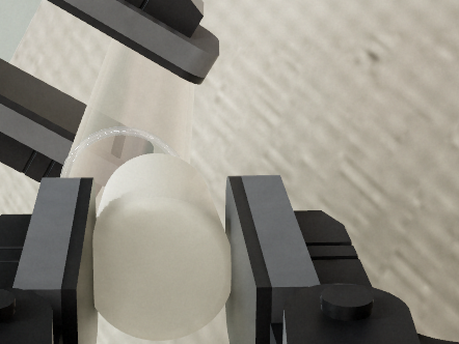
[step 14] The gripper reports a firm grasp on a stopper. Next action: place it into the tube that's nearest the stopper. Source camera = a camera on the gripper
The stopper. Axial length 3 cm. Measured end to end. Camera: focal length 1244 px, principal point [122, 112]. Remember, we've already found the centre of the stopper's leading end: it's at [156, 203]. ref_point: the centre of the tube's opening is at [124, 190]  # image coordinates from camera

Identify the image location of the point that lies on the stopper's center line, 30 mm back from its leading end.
[159, 273]

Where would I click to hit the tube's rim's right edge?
[180, 200]

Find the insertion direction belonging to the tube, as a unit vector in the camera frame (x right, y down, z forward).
[0.07, -0.27, 0.96]

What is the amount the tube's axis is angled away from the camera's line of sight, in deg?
20°

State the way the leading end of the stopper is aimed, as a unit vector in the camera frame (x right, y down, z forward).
[0.01, -0.22, 0.98]

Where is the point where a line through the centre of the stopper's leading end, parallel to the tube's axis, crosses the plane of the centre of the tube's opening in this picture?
[158, 188]

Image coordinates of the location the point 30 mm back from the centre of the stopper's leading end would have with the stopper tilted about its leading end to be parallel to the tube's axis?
[145, 284]

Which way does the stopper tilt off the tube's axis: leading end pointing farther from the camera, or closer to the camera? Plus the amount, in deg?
farther, 3°

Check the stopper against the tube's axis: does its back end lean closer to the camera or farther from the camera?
closer

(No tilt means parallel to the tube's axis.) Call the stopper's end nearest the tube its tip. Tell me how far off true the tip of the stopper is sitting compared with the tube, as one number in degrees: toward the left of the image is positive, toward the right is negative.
3°

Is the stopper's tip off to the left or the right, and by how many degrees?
The left, 3°

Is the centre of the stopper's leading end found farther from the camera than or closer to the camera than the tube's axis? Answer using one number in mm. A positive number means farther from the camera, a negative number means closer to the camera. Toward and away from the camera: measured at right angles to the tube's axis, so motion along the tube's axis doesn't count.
-1.2

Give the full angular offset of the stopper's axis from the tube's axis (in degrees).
4°
